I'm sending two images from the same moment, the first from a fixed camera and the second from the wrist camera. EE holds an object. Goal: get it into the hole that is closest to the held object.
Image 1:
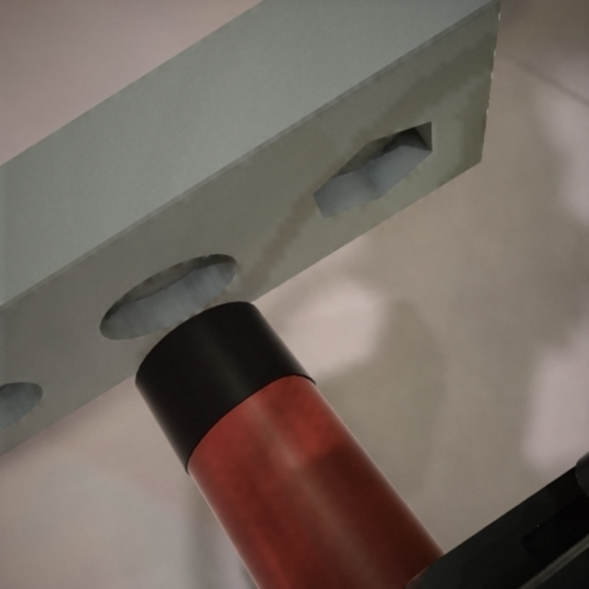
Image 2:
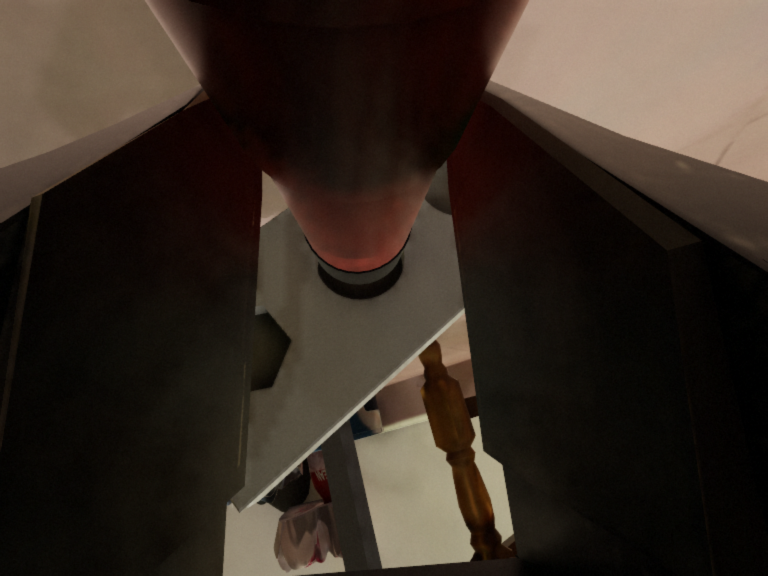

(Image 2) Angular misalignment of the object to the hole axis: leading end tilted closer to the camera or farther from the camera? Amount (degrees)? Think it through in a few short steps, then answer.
If it were straight, the object would be seen about 27° from end-on
It's seen about 16° from end-on
Its back end leans 27 - 16 = 11° closer to the camera, so its leading end points farther from the camera
=> 11 degrees farther
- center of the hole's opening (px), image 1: [170, 298]
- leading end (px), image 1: [199, 350]
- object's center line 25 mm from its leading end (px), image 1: [255, 432]
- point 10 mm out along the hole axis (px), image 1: [189, 332]
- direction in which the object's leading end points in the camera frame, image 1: [-0.56, -0.72, 0.41]
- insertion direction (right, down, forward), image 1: [-0.49, -0.83, 0.28]
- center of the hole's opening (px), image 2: [360, 257]
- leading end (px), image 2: [358, 240]
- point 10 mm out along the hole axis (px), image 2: [359, 246]
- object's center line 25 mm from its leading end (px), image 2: [357, 217]
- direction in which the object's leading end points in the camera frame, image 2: [-0.05, 0.17, 0.98]
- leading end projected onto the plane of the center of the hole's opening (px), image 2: [359, 256]
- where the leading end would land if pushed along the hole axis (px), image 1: [171, 298]
